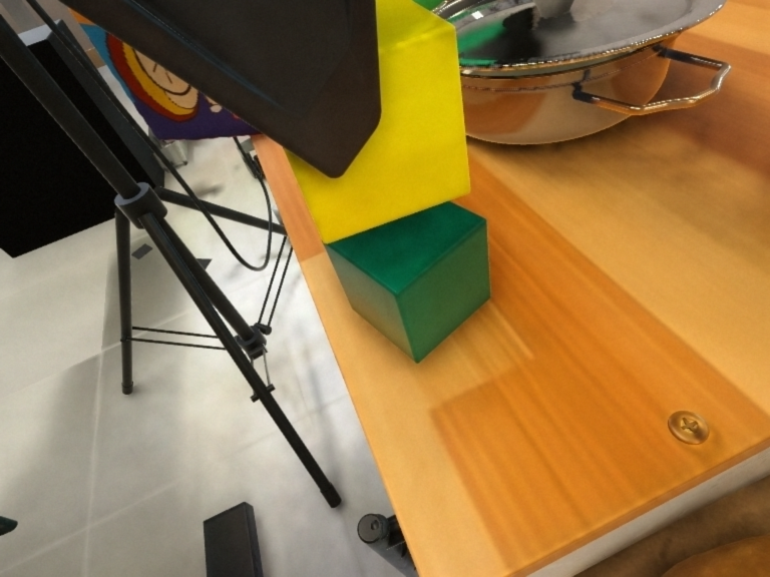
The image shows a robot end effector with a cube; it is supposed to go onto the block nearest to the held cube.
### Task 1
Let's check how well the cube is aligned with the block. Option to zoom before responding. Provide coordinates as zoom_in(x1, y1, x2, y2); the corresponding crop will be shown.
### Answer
zoom_in(250, 60, 590, 400)
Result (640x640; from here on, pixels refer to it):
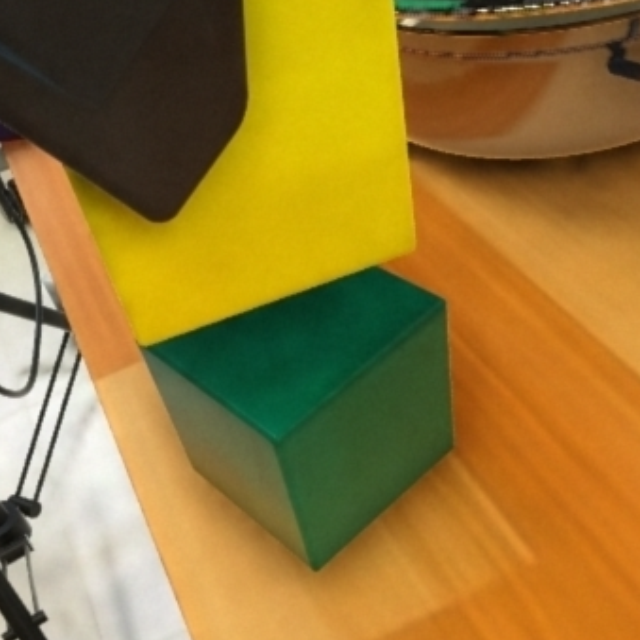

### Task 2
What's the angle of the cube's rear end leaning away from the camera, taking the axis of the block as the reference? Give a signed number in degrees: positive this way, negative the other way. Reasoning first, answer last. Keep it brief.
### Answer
Leading end at (244, 230)
10 mm back along its center line: (221, 149)
If it were straight, that would be at (221, 151)
The difference has a component of 1.9 px away from the camera
At about 4.81 px/mm, that's 1.9 / 4.81 = 0.4 mm
Its rear end leans asin(0.4 / 10) = 2° that way, so its leading end points toward the camera
=> 2

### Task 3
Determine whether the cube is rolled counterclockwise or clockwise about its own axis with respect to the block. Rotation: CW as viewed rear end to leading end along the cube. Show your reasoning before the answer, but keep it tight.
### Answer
Across its leading end, its midline runs from (119, 274) to (366, 187)
Matched to the block, that would run from (139, 299) to (338, 168)
So it's rolled about 24° clockwise
=> Clockwise

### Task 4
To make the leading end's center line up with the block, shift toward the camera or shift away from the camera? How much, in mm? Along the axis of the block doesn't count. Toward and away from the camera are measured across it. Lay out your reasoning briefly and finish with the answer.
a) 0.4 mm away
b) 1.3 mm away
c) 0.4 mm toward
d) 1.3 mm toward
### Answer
Leading end at (244, 230), block at (283, 316)
Gap along the axis ≈ 14.7 mm
Pushed straight on, it lands at (270, 327)
Its miss has a component of 6.9 px toward the camera
Scale that way ≈ 5.15 px/mm
Offset = 6.9 / 5.15 = 1.3 mm
=> b

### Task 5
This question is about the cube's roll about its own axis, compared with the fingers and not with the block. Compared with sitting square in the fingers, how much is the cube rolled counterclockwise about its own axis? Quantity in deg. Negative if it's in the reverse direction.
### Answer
-10

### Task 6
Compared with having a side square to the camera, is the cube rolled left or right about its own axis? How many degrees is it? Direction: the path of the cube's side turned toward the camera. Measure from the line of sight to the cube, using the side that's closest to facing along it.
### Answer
7° right
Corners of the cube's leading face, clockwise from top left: (103, 213), (325, 135), (419, 252), (140, 351)
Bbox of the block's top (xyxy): [130, 219, 451, 442]
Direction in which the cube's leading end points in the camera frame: [0.22, 0.68, 0.70]
